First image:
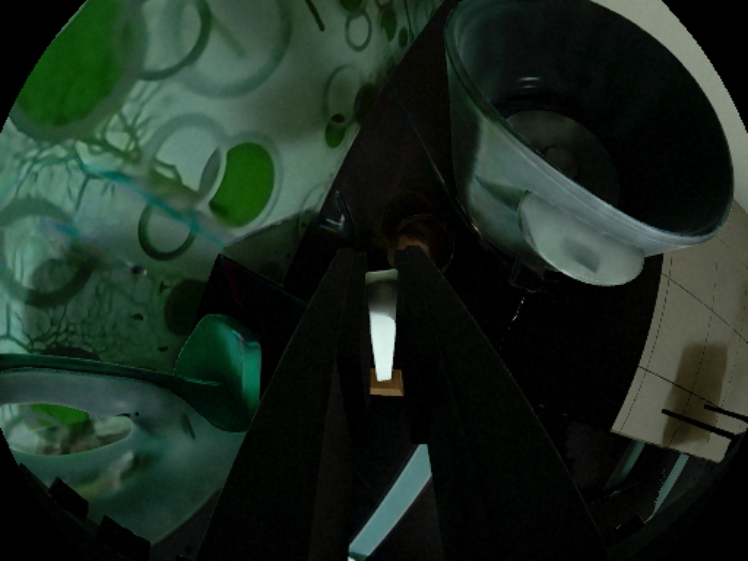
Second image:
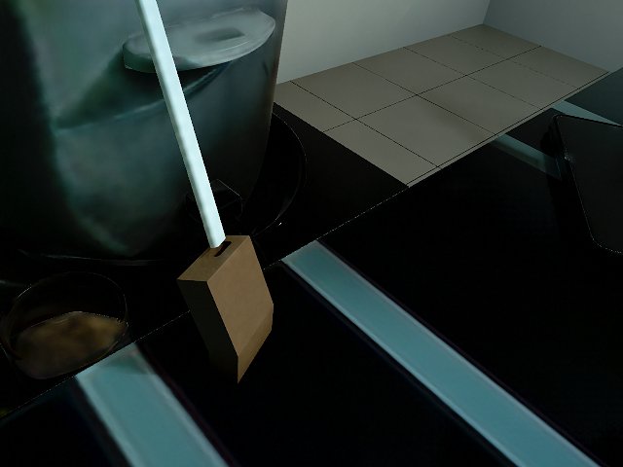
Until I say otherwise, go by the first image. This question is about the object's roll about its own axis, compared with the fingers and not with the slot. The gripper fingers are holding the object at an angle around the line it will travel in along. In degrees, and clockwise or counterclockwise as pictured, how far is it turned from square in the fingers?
6 degrees, counterclockwise
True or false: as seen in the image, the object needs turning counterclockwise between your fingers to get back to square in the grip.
False
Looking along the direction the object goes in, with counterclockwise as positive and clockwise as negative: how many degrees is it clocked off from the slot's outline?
13°
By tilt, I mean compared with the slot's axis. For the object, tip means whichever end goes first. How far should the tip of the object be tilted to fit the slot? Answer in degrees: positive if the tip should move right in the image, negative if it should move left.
+7°
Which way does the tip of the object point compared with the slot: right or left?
Left
